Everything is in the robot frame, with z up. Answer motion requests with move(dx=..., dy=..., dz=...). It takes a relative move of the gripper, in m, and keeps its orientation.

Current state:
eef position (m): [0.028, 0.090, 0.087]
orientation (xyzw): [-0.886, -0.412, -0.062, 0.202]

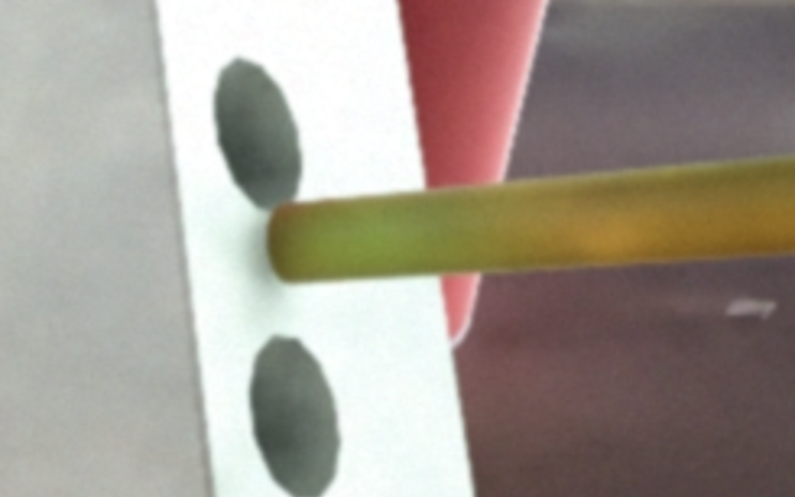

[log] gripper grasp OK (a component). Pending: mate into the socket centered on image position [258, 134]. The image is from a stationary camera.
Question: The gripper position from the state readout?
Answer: [0.028, 0.090, 0.087]
